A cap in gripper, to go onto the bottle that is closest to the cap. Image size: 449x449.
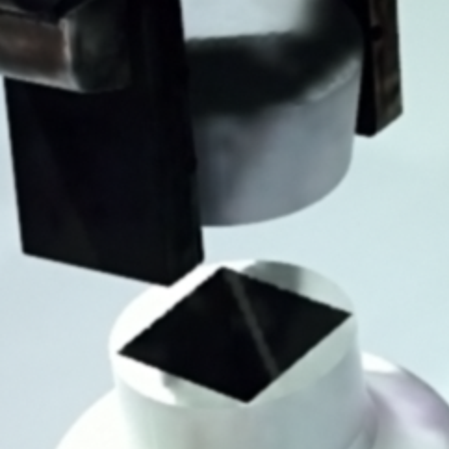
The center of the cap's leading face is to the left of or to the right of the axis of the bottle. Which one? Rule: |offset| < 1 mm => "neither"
left
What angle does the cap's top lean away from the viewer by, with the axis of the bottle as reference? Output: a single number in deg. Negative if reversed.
+1
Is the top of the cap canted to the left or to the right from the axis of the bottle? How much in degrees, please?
right, 12°
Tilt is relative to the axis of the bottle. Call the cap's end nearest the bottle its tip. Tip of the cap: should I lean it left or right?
Right.
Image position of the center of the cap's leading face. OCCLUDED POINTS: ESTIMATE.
(188, 137)
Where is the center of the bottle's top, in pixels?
(232, 332)
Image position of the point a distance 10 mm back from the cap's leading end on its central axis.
(194, 65)
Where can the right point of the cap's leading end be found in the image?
(351, 141)
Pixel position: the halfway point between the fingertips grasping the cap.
(219, 192)
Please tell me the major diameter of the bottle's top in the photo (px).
249 px
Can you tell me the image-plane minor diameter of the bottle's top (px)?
144 px
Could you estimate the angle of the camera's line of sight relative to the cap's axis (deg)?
59°
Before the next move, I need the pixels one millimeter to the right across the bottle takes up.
8.1
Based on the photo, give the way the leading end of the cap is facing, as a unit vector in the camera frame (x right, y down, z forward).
[-0.09, 0.80, 0.59]
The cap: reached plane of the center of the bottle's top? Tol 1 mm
no
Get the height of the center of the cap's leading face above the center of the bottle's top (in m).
0.0290 m
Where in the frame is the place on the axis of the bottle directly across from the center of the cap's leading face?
(203, 136)
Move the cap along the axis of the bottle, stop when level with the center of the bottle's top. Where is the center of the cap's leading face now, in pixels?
(219, 334)
